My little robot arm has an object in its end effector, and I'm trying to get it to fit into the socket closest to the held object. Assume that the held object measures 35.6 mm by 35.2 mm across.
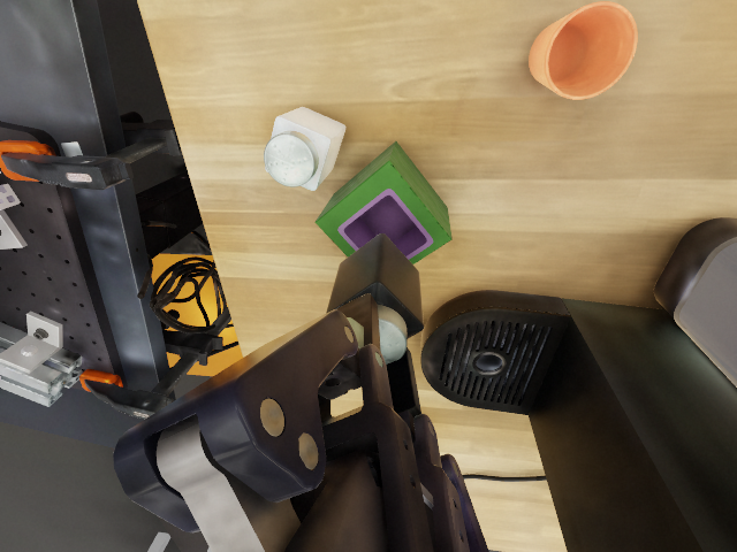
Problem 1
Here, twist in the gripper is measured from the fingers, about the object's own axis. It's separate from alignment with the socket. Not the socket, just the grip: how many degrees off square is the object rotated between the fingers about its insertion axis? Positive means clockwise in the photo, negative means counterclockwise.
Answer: -11°

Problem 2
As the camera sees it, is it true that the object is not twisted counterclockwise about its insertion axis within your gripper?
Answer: No

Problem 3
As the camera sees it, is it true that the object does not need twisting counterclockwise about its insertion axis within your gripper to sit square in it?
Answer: Yes

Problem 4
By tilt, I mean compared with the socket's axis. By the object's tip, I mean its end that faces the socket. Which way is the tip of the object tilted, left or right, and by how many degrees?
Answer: Left, 4 degrees

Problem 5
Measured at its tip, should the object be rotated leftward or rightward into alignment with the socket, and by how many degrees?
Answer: Rightward, 4°

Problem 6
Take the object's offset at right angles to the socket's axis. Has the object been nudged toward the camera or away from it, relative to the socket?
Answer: Away from it
